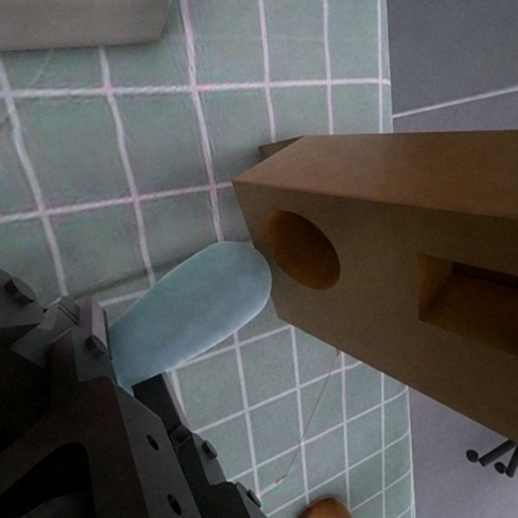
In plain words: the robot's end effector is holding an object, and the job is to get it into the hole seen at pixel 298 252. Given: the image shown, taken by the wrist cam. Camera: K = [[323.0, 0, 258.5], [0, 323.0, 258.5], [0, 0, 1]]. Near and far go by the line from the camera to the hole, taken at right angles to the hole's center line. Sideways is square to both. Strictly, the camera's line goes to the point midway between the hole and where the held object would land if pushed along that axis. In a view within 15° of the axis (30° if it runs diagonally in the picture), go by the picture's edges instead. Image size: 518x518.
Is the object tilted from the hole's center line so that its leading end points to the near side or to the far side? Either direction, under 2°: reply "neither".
Near side

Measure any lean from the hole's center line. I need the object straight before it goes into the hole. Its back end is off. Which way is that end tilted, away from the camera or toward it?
Away from the camera.

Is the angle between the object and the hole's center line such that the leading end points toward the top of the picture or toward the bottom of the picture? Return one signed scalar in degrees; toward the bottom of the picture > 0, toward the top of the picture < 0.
+4

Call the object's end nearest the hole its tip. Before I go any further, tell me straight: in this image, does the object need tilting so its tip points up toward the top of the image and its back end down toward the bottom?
Yes

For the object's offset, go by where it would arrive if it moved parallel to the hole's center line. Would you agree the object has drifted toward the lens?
No

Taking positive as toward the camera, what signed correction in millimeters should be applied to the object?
+20.3 mm
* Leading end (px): (262, 259)
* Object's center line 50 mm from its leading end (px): (147, 340)
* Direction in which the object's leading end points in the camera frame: [0.76, -0.53, 0.37]
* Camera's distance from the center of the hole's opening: 10.9 cm
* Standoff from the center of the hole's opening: 1.6 mm
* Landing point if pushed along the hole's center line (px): (264, 257)
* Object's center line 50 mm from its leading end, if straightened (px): (153, 347)
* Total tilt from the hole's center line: 7°
